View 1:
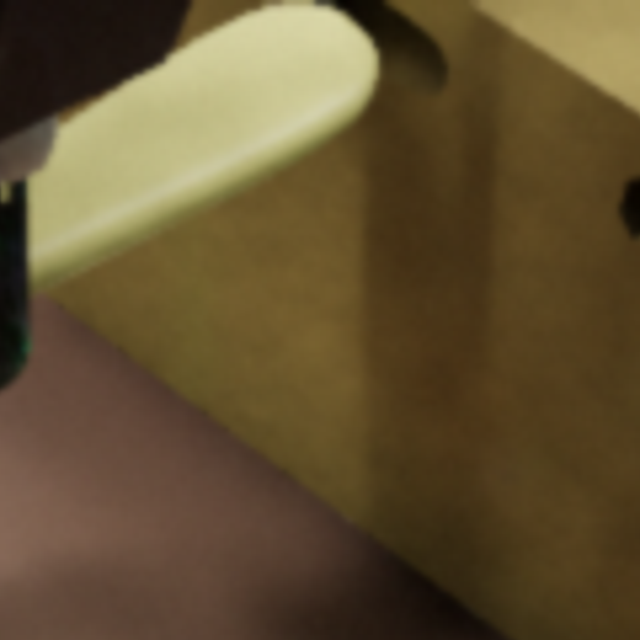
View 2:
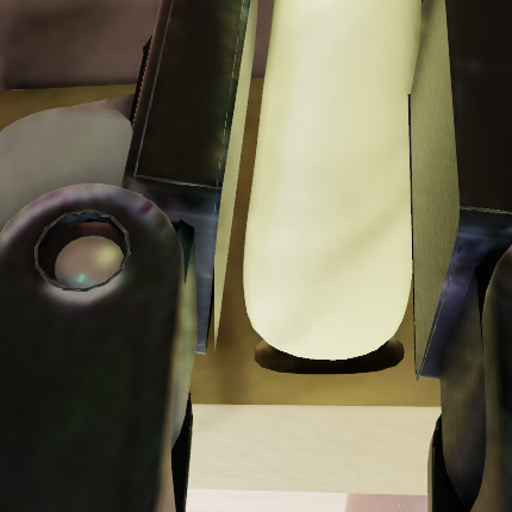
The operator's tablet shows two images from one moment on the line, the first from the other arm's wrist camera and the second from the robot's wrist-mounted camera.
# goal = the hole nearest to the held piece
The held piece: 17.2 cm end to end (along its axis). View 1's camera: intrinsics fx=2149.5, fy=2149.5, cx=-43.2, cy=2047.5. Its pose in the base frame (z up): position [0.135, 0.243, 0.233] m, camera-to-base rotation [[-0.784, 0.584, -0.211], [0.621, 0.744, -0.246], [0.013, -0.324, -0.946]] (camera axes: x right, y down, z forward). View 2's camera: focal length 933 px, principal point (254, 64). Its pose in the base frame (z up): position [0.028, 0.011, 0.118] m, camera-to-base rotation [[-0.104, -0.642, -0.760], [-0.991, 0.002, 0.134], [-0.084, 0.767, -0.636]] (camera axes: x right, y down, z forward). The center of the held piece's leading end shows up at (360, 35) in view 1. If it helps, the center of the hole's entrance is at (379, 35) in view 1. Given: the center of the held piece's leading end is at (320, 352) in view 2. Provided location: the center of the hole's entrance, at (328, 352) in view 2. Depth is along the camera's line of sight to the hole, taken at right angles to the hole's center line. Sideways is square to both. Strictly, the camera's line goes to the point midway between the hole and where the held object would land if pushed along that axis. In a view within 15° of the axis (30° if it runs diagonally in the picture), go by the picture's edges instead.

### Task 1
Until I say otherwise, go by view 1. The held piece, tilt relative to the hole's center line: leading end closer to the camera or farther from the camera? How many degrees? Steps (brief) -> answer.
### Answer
If it were straight, the held piece would be seen about 46° from end-on
It's seen about 57° from end-on
Its tail end leans 57 - 46 = 11° farther from the camera, so its leading end points closer to the camera
=> closer, 11°

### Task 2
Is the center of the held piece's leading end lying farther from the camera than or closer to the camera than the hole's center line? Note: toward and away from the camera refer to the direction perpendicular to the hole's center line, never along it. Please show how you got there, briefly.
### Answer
View 1: leading end at (360, 35), hole at (379, 35)
View 2: leading end at (320, 352), hole at (328, 352)
Let g be the gap along the axis, d the offset away from view 1's camera, and s the offset downward in view 1
s ≈ -1.0 mm
In view 1 it looks 2.1 mm out along the axis: 0.72 g + 0.69 d = 2.1
In view 2 it looks -1.1 mm across the axis (right is positive): 0.91 d - 0.41 s = -1.1
Solving: g = 4.5 mm, d = -1.7 mm
=> closer
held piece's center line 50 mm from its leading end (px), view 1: (30, 222)
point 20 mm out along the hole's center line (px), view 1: (267, 102)
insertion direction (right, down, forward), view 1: [0.74, -0.63, 0.23]
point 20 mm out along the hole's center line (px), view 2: (313, 294)
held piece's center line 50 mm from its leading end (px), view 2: (340, 134)
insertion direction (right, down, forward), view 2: [0.16, 0.64, 0.75]
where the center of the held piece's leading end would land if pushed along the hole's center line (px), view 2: (323, 363)
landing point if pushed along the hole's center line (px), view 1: (385, 20)
